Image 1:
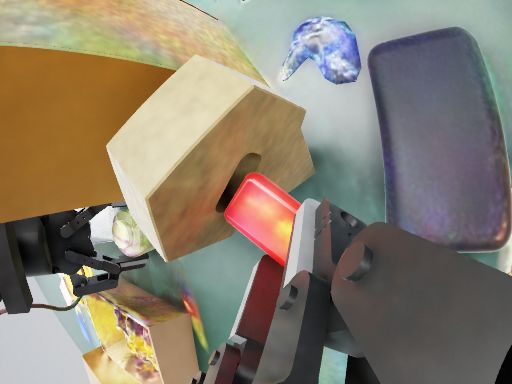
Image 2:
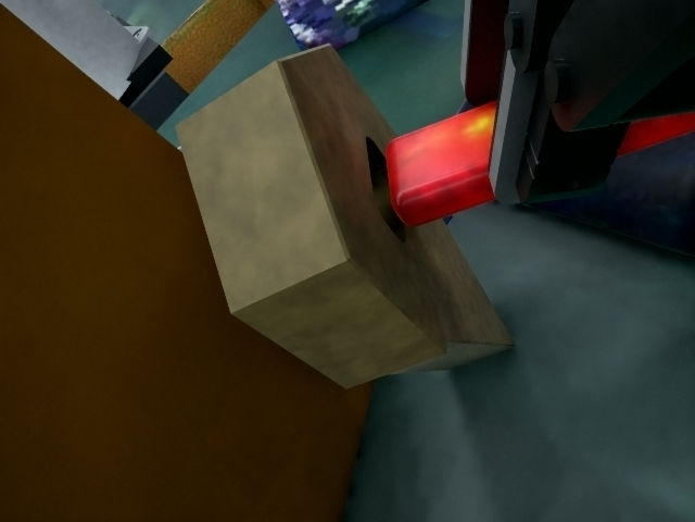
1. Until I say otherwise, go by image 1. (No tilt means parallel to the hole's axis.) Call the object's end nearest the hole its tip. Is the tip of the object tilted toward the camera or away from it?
toward

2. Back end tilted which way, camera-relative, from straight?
Away from the camera.

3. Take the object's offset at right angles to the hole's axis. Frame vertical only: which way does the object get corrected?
Toward the top
